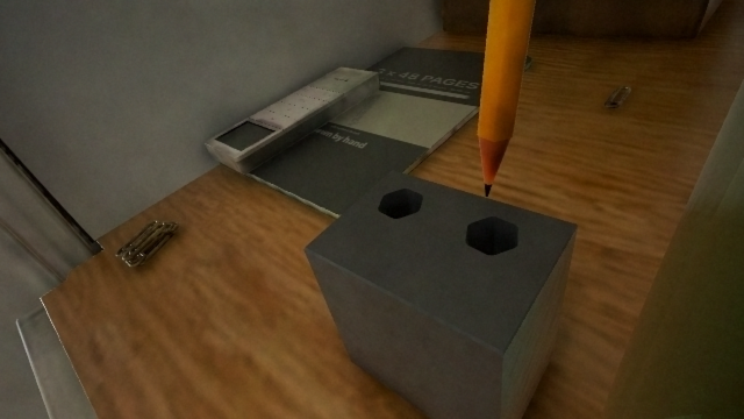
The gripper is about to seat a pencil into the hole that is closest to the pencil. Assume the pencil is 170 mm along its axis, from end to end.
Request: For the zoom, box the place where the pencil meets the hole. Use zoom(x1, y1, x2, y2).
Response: zoom(370, 60, 590, 280)
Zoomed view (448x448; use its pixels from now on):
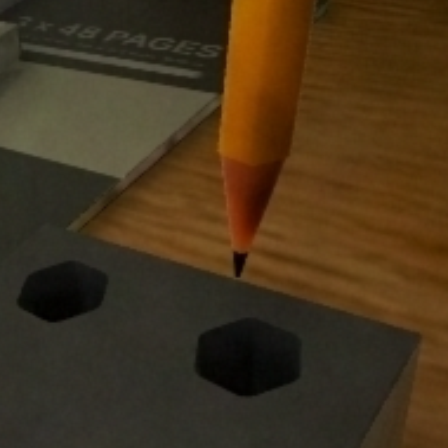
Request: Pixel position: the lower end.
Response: [237, 276]
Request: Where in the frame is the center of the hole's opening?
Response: [248, 355]
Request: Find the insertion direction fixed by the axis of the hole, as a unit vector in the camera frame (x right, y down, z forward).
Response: [0.19, 0.76, 0.62]
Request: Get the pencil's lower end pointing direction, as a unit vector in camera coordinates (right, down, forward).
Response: [0.10, 0.75, 0.66]
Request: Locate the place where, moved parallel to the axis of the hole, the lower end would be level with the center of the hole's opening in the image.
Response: [237, 337]
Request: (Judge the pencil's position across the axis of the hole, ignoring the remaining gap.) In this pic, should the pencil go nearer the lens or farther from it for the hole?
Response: Nearer
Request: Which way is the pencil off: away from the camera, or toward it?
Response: away
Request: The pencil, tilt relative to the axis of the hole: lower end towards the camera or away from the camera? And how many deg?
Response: away, 1°
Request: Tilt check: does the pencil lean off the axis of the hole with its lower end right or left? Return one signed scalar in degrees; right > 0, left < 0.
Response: -5
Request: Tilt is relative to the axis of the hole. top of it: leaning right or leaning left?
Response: right
